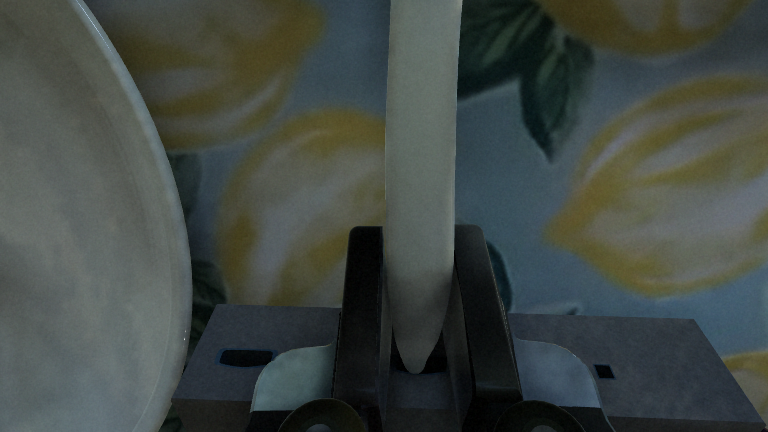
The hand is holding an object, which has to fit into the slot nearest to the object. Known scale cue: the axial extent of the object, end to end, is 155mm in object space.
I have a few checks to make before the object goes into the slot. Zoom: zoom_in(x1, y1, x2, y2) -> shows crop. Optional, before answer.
zoom_in(330, 230, 490, 390)
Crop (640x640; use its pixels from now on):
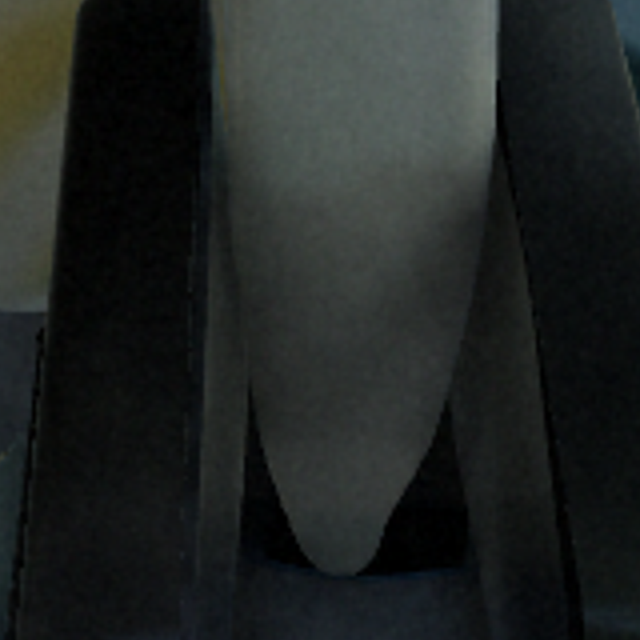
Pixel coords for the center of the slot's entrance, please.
[367, 539]
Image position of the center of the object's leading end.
[337, 553]
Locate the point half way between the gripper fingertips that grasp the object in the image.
[341, 121]
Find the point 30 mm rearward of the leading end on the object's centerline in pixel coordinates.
[358, 131]
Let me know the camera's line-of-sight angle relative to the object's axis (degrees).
37°
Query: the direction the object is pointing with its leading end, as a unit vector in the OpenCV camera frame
[0.01, 0.83, 0.56]
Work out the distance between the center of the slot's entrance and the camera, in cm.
10.2 cm
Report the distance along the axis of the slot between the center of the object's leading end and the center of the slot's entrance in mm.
0.8 mm
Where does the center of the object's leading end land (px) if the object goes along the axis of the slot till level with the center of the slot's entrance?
[337, 561]
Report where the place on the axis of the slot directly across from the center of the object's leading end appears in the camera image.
[367, 531]
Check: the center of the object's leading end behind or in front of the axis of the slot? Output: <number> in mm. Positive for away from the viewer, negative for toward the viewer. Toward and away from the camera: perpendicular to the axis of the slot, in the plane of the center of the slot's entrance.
-1.6
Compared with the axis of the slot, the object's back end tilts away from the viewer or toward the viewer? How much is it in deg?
Away, 2°
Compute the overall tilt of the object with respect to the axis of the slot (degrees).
2°
